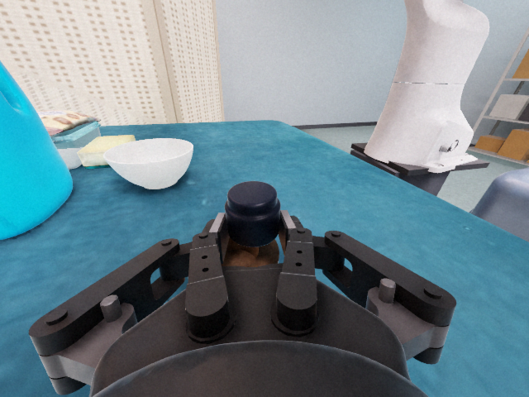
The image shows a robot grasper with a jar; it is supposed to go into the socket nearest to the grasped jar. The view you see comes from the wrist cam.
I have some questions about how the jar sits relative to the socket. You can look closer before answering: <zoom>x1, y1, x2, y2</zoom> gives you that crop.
<zoom>180, 170, 340, 330</zoom>
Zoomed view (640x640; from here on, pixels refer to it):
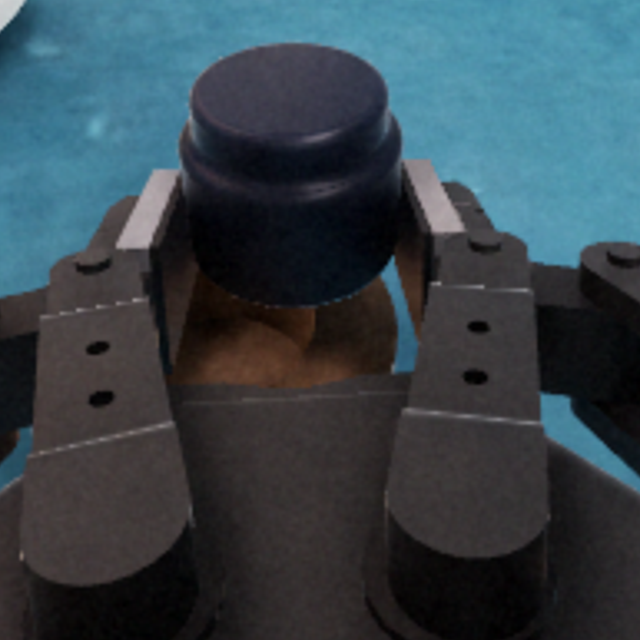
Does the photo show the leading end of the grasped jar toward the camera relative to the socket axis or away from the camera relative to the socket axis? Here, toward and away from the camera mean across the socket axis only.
away
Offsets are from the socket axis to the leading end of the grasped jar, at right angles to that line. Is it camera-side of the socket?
No.
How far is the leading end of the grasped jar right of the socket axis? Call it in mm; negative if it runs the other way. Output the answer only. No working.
16.9
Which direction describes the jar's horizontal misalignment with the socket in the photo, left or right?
Right
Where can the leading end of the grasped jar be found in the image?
(295, 238)
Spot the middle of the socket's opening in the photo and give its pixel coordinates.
(212, 318)
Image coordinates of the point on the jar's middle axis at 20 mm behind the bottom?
(291, 154)
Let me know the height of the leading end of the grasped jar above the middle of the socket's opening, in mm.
15.9 mm
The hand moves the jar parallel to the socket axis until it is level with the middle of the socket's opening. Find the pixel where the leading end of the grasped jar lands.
(295, 297)
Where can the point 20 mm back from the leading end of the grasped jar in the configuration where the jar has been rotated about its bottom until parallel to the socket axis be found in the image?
(294, 154)
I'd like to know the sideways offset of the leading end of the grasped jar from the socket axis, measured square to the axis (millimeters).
17.5 mm
